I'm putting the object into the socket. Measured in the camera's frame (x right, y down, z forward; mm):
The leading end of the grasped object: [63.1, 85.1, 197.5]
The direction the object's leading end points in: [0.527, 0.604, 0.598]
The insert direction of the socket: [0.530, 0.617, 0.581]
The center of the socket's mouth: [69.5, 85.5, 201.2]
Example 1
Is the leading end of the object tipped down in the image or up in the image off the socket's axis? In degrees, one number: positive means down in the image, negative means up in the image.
-1
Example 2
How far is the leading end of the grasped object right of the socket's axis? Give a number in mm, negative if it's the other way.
-3.9
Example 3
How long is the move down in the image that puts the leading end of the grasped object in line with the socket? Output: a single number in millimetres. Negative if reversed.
-2.4
